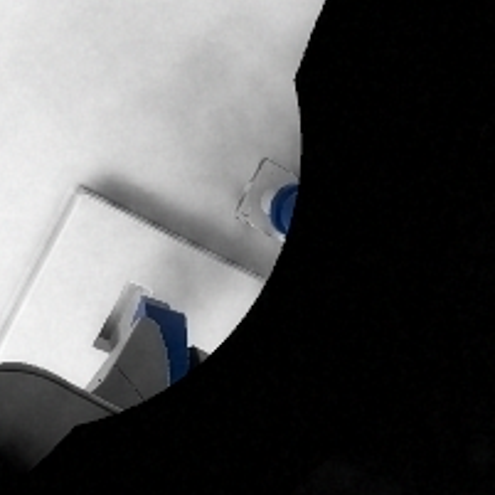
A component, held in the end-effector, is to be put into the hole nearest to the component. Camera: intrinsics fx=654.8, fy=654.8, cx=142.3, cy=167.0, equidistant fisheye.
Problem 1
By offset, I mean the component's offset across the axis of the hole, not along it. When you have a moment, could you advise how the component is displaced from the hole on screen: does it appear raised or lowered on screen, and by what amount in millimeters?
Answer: Raised, 1.9 mm

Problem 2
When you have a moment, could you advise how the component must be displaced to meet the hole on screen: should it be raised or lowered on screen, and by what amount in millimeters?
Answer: Lowered, 1.9 mm

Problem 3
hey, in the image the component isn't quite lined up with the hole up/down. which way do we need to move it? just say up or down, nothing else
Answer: down

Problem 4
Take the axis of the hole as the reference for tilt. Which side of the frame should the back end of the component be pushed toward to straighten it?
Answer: Right

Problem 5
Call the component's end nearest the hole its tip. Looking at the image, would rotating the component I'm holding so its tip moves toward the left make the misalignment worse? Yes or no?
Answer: No

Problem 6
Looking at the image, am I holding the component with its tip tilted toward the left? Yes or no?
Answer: No

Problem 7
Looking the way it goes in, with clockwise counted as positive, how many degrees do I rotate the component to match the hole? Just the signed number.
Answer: +9
